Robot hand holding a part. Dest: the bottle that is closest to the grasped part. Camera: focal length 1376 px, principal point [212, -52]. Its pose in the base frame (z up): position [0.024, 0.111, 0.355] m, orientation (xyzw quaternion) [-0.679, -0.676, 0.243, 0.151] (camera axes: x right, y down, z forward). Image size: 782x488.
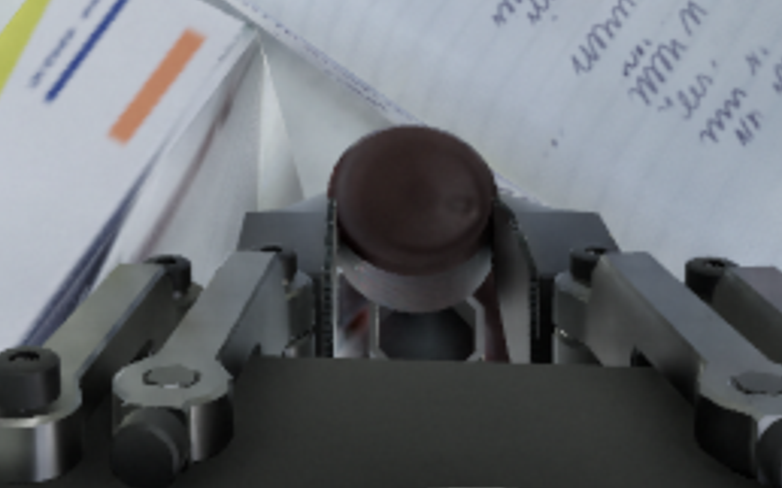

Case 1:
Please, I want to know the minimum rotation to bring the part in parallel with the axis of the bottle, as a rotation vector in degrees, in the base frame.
[1, 7, 0]
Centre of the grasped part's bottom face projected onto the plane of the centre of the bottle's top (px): [413, 300]
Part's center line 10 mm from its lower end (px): [413, 208]
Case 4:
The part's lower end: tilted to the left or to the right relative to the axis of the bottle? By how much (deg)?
1 degree left
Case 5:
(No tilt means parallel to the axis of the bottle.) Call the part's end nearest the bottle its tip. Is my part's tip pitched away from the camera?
No.
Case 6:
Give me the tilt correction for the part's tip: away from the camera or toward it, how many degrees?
Away from the camera, 7°
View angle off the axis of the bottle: 17 degrees
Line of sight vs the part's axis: 27 degrees
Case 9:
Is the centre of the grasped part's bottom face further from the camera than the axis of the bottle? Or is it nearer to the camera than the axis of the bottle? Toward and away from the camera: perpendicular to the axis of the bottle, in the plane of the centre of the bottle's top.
Further
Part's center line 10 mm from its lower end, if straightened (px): [413, 215]
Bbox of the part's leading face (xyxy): [331, 166, 495, 314]
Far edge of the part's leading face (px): [413, 166]
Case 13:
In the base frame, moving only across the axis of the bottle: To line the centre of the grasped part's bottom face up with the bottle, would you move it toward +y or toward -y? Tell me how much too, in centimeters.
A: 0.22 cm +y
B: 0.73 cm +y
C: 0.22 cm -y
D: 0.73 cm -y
A
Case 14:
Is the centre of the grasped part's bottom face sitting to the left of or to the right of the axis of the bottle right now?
Left
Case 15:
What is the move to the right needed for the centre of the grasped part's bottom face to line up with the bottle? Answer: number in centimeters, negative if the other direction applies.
0.24
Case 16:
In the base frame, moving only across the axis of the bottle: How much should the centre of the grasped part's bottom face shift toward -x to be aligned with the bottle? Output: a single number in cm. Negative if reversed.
-0.51
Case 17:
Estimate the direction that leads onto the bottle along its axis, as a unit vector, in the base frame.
[0.00, 0.00, -1.00]
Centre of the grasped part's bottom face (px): [413, 237]
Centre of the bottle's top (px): [426, 327]
